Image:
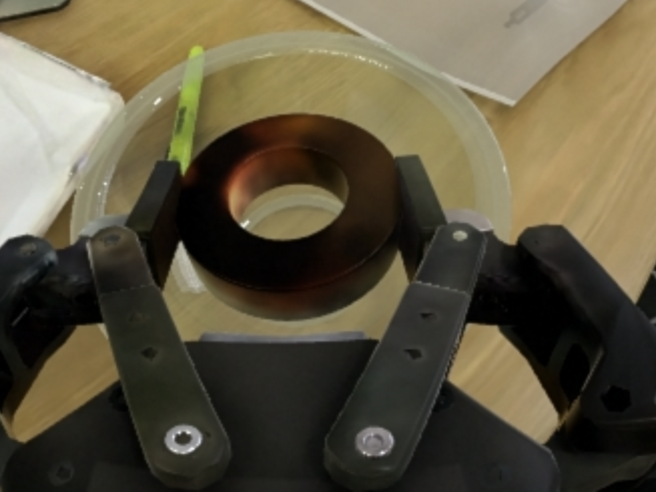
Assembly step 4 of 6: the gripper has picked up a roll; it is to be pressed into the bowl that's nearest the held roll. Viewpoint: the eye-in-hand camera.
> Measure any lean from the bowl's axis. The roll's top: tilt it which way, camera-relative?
Toward the camera.
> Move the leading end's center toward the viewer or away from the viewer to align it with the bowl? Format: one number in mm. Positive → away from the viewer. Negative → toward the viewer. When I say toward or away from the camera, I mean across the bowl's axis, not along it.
34
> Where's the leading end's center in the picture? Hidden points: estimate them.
(293, 227)
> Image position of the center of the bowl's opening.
(287, 185)
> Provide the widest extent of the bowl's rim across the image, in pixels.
391 px
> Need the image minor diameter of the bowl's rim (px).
331 px
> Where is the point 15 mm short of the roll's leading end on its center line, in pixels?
(288, 197)
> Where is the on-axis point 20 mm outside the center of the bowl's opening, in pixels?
(280, 157)
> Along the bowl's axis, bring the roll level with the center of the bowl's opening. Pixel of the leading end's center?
(301, 262)
